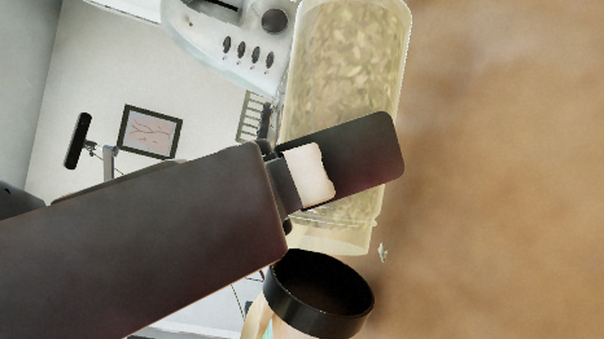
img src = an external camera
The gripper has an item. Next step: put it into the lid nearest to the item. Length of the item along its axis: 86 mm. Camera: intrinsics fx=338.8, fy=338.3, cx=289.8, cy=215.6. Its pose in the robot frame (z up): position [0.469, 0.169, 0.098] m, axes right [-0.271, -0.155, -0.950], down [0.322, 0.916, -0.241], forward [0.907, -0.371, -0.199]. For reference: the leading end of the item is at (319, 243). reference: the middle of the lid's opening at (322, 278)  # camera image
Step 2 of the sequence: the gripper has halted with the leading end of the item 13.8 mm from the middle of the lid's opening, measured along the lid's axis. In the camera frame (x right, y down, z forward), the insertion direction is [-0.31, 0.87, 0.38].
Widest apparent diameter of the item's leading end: 98 px
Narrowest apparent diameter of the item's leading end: 15 px
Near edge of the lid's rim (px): (312, 307)
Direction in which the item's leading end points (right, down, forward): [-0.14, 0.99, 0.09]
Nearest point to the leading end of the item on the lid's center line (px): (335, 250)
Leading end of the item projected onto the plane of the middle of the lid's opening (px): (307, 272)
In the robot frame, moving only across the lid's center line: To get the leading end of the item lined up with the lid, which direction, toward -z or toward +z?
-z
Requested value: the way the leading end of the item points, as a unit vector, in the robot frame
[0.43, 0.89, -0.12]
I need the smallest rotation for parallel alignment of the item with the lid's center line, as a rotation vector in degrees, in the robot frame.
[6, -5, -19]
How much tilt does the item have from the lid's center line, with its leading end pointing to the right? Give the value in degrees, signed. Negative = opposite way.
14
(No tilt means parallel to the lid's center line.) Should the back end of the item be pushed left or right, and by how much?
Right, 14°
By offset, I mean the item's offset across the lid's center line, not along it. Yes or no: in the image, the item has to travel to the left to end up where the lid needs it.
No
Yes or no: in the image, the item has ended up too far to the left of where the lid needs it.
Yes
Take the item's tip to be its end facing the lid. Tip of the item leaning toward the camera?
Yes
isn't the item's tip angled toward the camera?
yes
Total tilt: 21°
